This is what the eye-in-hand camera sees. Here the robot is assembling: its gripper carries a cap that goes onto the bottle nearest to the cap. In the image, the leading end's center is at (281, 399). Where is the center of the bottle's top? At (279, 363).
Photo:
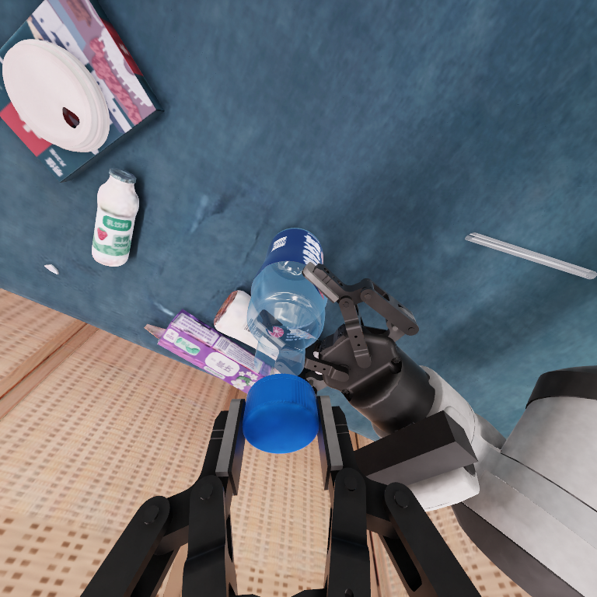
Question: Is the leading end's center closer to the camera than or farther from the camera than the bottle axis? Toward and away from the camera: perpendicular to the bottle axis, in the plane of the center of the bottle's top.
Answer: farther

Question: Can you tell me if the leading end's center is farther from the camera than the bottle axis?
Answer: yes

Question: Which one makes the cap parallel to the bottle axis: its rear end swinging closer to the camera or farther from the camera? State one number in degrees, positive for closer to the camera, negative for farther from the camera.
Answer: -9

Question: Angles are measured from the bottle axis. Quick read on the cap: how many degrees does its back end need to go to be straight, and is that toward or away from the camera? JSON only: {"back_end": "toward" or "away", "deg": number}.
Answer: {"back_end": "away", "deg": 9}

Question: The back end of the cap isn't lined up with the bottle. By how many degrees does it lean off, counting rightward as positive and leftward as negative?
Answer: +4°

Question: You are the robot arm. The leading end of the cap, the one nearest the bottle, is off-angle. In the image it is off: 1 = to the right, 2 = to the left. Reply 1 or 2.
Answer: 2
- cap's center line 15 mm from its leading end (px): (281, 421)
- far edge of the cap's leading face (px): (278, 423)
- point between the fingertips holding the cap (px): (281, 415)
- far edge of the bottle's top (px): (277, 380)
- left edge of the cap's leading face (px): (246, 397)
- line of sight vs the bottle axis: 49°
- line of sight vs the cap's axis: 47°
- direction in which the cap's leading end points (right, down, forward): [-0.05, -0.43, 0.90]
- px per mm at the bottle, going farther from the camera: 1.0

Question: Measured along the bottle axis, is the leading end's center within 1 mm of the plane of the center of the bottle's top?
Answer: no
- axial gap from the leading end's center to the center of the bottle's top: 24.4 mm
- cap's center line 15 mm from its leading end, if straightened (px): (278, 424)
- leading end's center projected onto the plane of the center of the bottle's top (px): (285, 367)
